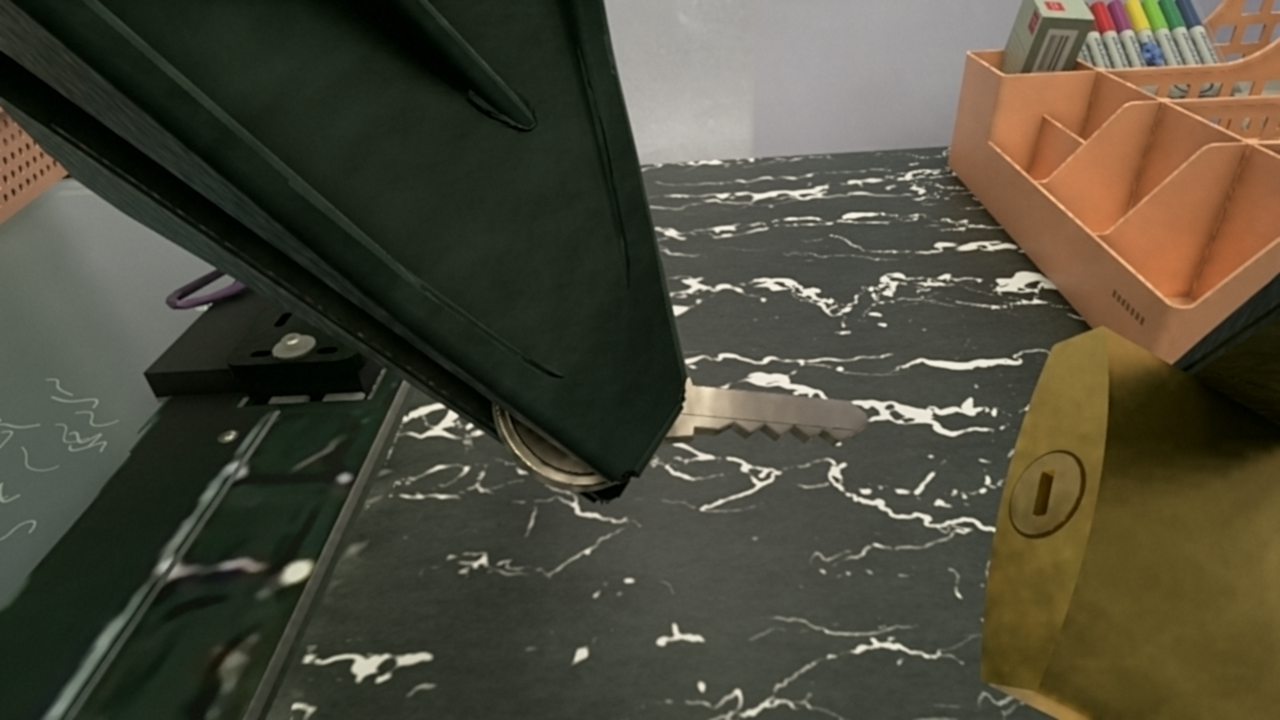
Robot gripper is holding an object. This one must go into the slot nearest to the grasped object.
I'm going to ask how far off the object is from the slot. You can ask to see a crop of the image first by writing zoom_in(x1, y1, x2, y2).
zoom_in(620, 60, 1280, 720)
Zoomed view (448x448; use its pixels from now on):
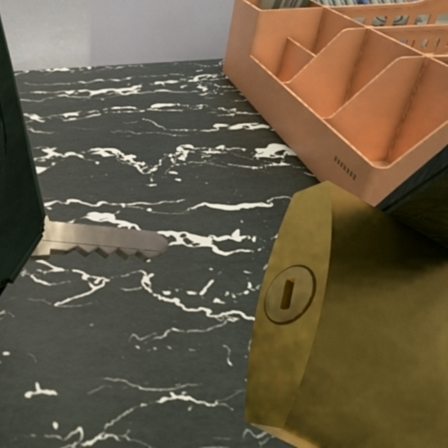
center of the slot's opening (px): (287, 293)
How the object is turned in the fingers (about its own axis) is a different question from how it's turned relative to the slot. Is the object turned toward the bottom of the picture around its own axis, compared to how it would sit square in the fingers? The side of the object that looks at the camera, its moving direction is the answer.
no
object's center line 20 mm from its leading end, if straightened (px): (61, 191)
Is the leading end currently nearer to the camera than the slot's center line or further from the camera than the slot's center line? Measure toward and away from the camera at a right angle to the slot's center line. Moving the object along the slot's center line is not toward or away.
nearer
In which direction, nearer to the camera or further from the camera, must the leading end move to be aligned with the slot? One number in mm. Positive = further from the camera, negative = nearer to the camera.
+4
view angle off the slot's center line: 54 degrees
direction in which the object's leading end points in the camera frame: [0.97, 0.10, 0.23]
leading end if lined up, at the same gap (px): (163, 229)
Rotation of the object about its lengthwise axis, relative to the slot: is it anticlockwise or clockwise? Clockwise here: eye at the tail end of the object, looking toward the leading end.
anticlockwise
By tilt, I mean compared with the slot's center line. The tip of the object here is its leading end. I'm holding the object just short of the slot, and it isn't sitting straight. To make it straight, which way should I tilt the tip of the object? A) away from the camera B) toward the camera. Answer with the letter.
B
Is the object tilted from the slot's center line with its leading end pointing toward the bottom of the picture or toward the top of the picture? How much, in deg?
up, 20 degrees
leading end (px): (165, 244)
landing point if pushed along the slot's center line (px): (294, 311)
